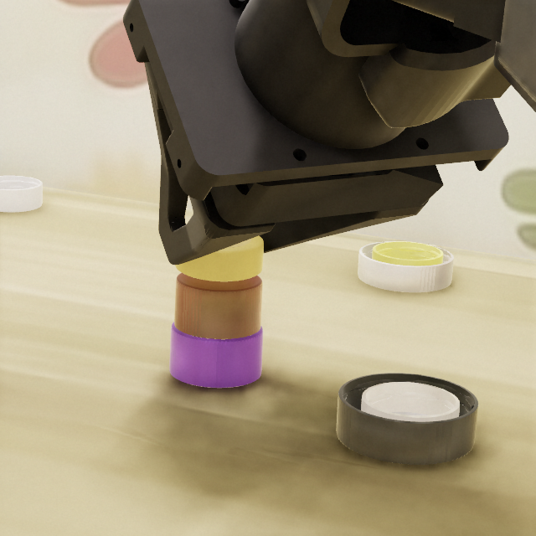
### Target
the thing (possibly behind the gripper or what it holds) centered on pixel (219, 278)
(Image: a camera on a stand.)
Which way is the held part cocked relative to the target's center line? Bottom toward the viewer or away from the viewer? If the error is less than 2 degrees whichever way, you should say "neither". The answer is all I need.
Away
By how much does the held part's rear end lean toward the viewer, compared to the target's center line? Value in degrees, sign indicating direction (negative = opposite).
3.6
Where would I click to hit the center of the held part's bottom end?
(218, 266)
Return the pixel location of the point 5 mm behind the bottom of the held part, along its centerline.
(219, 252)
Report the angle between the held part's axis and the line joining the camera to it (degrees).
70.3
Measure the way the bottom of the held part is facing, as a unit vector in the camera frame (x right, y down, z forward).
[-0.06, 0.94, 0.34]
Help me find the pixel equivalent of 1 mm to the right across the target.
3.0
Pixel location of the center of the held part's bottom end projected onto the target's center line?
(219, 265)
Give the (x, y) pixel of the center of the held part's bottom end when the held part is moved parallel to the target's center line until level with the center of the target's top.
(218, 278)
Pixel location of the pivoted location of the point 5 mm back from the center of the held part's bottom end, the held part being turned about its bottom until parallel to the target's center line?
(219, 252)
